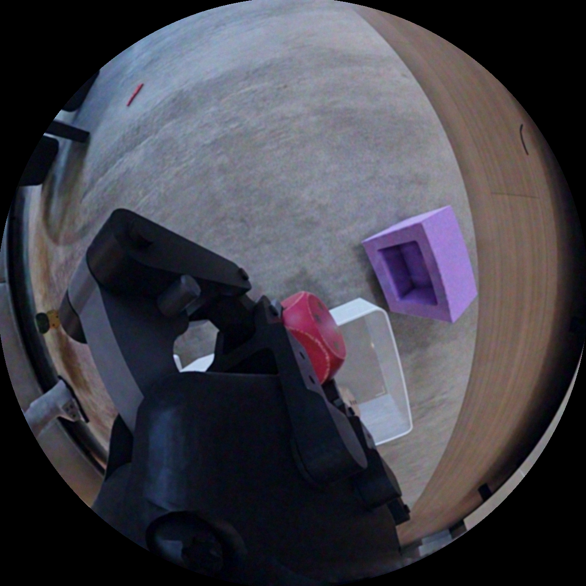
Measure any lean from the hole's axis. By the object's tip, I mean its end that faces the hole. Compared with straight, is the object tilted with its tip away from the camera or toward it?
It's tilted with its tip toward the camera.

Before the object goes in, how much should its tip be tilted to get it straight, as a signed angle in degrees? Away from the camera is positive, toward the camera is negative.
+27.6°

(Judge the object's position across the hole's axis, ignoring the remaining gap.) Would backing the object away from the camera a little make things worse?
No
